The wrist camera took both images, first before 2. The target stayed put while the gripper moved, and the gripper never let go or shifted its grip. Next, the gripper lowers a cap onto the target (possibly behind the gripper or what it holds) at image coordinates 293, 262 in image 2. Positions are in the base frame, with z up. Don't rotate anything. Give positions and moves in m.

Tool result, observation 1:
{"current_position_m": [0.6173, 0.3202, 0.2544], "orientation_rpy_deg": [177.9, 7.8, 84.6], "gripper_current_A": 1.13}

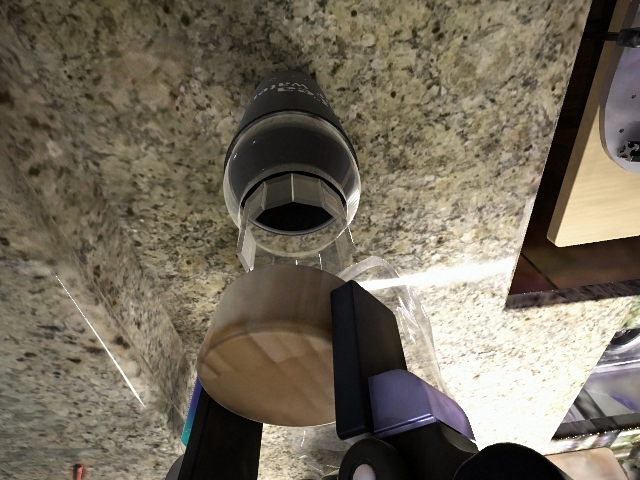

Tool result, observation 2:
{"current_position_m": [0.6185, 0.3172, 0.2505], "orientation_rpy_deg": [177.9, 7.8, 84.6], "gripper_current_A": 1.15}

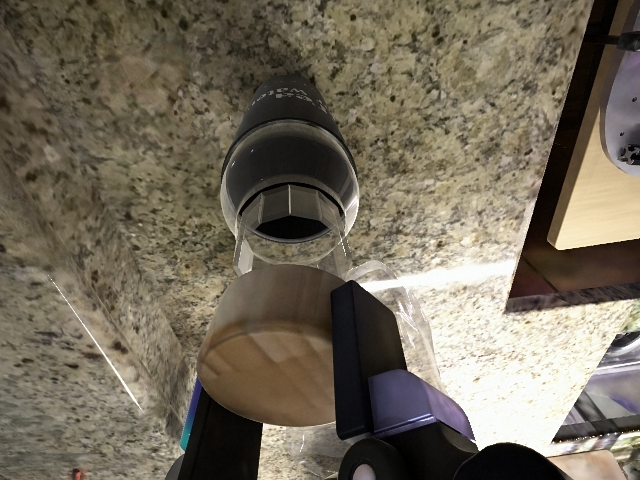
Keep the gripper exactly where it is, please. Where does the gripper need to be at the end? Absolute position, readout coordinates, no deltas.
[0.6185, 0.3172, 0.2505]
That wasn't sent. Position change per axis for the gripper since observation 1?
[0.0012, -0.0030, -0.0039]
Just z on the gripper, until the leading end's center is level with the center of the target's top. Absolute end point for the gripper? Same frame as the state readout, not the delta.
[0.6185, 0.3172, 0.2312]
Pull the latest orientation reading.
[177.9, 7.8, 84.6]
